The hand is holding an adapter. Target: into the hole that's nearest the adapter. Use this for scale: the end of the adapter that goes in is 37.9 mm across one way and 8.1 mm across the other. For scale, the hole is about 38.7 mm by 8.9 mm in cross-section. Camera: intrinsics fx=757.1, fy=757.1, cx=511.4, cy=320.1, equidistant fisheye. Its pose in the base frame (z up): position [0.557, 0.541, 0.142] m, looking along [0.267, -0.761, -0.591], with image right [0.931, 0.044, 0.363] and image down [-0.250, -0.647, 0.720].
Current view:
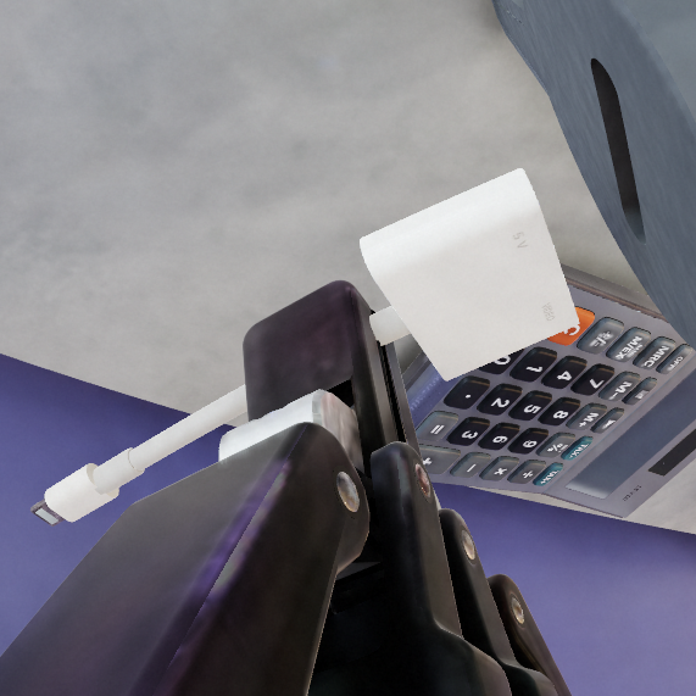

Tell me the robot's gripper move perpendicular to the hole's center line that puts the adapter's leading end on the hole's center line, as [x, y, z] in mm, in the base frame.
[-2.6, 8.0, -4.5]
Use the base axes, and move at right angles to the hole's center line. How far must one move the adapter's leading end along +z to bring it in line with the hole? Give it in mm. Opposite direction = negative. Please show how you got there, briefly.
Move down in the image ≈ -9.0 mm, along [0.20, -0.63, 0.75]
Move farther from the camera ≈ -3.3 mm, along [0.23, -0.71, -0.66]
z: -9.0 × 0.75 + -3.3 × -0.66 = -4.6 mm
Answer: -4.6
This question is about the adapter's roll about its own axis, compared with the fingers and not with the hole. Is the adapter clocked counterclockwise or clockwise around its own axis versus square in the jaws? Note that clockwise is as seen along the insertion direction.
Clockwise
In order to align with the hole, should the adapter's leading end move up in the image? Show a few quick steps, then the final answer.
Leading end at (553, 252), hole at (620, 159)
Gap along the axis ≈ 15.9 mm
Pushed straight in, it lands at (640, 211)
Its miss has a component of 55.7 px down in the image
Scale that way ≈ 6.19 px/mm
Offset = 55.7 / 6.19 = 9.0 mm
Answer: Yes
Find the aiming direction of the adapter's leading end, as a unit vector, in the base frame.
[0.95, 0.32, 0.06]
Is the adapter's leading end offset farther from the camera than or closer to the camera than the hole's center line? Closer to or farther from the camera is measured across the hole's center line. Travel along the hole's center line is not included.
Farther
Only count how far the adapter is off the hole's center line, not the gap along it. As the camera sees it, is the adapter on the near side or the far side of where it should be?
the far side
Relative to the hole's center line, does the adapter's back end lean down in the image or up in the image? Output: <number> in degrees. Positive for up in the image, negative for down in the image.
2
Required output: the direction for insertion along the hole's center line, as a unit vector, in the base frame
[0.95, 0.30, 0.00]
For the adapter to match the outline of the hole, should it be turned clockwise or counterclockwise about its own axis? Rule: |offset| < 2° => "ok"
Counterclockwise
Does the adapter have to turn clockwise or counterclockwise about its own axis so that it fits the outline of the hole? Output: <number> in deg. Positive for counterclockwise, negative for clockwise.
3
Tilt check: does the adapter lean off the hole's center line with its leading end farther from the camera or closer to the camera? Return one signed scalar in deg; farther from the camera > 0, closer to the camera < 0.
-3
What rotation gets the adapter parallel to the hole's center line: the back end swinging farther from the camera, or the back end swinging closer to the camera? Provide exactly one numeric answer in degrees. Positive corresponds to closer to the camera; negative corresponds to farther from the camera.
3
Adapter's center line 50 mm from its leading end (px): (278, 373)
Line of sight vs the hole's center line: 76°
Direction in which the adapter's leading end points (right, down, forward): [0.92, -0.40, -0.03]
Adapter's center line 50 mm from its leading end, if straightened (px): (279, 386)
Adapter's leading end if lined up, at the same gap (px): (531, 200)
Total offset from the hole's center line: 9.6 mm
